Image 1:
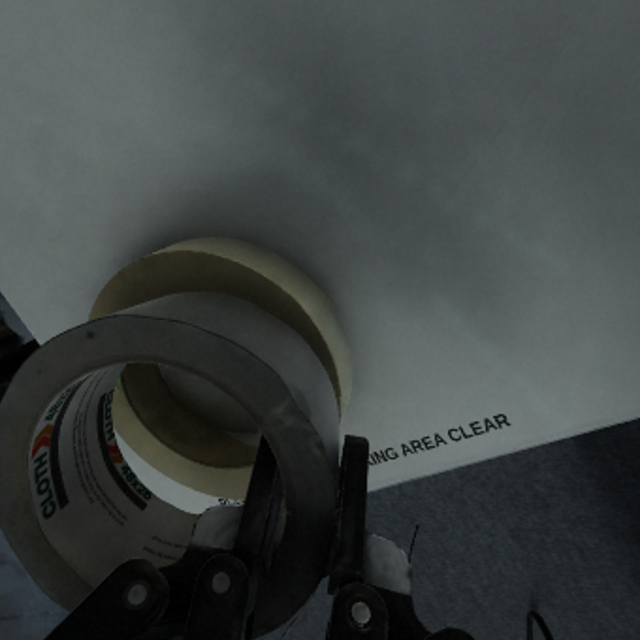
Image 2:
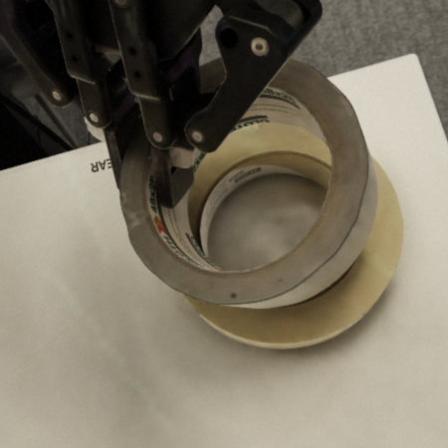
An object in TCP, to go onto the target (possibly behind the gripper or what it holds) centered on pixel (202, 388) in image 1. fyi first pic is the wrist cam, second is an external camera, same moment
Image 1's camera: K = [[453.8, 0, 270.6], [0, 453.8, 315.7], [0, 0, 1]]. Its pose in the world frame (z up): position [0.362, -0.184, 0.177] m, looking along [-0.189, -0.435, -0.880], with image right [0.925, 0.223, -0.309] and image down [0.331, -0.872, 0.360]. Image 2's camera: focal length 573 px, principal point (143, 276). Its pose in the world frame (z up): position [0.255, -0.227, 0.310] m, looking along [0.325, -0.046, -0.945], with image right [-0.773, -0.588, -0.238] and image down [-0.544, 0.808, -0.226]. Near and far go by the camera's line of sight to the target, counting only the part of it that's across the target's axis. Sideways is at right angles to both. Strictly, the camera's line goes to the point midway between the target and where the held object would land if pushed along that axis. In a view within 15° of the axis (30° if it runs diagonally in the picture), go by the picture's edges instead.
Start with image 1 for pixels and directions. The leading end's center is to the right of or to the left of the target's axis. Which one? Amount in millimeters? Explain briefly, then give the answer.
Leading end at (204, 423), target at (202, 388)
Gap along the axis ≈ 16.2 mm
Pushed straight on, it lands at (222, 401)
Its miss has a component of 23.5 px to the right
Scale that way ≈ 2.41 px/mm
Offset = 23.5 / 2.41 = 9.8 mm
Answer: right, 9.8 mm
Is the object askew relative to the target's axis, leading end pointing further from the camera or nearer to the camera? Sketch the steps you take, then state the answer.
If it were straight, the object would be seen about 44° from end-on
It's seen about 29° from end-on
Its rear end leans 44 - 29 = 15° nearer to the camera, so its leading end points further from the camera
Answer: further
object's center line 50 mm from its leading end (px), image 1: (149, 497)
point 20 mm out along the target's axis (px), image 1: (178, 415)
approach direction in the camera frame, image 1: [0.31, -0.36, 0.88]
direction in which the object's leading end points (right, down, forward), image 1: [0.16, -0.17, 0.97]
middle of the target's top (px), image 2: (277, 226)
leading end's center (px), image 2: (262, 201)
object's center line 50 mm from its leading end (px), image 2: (230, 177)
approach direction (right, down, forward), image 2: [0.24, 0.23, 0.94]
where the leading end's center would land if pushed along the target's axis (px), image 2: (263, 212)
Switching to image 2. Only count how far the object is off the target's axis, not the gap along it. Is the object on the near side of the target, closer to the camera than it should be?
No
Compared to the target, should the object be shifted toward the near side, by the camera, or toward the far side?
Toward the near side, 7.8 mm.
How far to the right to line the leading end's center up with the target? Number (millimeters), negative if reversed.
6.0
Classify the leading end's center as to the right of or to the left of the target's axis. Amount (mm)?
left, 6.0 mm
